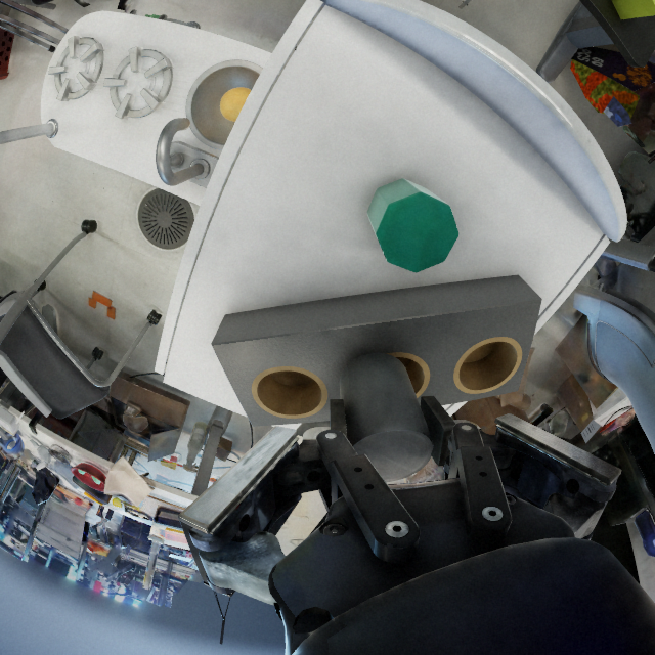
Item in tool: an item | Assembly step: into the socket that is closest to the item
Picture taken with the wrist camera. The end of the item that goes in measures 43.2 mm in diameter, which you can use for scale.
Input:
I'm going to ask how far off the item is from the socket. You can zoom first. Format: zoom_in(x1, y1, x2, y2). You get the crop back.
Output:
zoom_in(290, 320, 510, 540)
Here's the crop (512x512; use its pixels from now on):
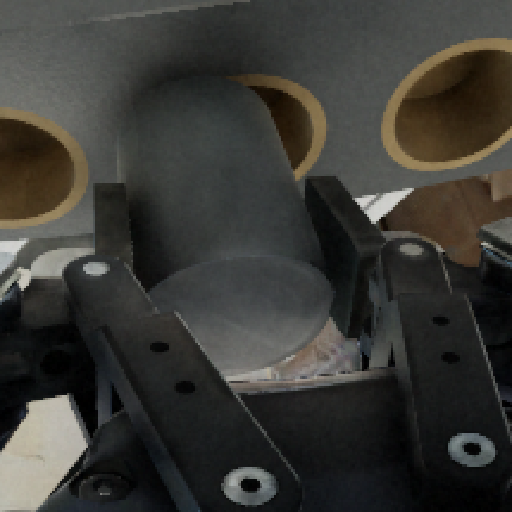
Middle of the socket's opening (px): (237, 145)
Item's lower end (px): (195, 140)
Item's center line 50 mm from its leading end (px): (224, 281)
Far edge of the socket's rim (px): (244, 195)
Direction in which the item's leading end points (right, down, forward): [-0.01, -0.48, 0.88]
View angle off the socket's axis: 46 deg
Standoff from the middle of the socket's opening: 5 mm
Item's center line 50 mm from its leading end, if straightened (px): (216, 296)
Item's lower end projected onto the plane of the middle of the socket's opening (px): (193, 128)
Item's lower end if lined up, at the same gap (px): (239, 157)

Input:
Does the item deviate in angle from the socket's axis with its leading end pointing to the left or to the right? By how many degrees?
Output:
Left, 3 deg

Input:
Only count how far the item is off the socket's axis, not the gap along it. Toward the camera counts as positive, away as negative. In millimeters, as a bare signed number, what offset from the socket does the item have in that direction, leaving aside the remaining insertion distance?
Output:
10

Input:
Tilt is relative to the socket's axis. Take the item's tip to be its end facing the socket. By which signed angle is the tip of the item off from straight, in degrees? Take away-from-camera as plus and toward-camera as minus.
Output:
+6°

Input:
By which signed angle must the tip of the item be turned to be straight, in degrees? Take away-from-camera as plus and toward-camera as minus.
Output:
-6°
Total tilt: 6 deg
